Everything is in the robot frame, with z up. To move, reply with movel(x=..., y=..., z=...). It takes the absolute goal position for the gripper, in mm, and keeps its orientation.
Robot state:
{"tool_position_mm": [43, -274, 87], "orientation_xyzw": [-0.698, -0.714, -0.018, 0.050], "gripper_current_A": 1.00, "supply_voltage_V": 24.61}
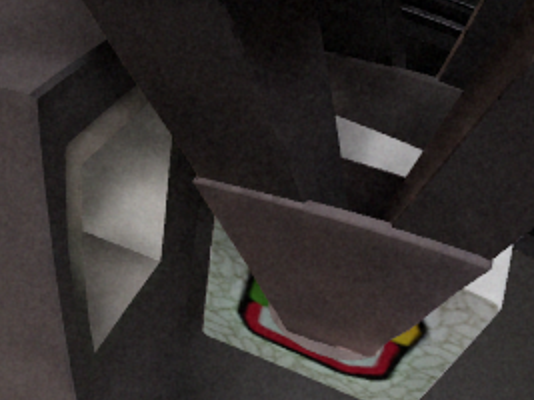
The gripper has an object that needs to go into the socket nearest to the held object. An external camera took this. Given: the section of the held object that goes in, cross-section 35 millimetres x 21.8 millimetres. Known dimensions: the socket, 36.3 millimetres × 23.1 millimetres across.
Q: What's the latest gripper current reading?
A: 1.00 A
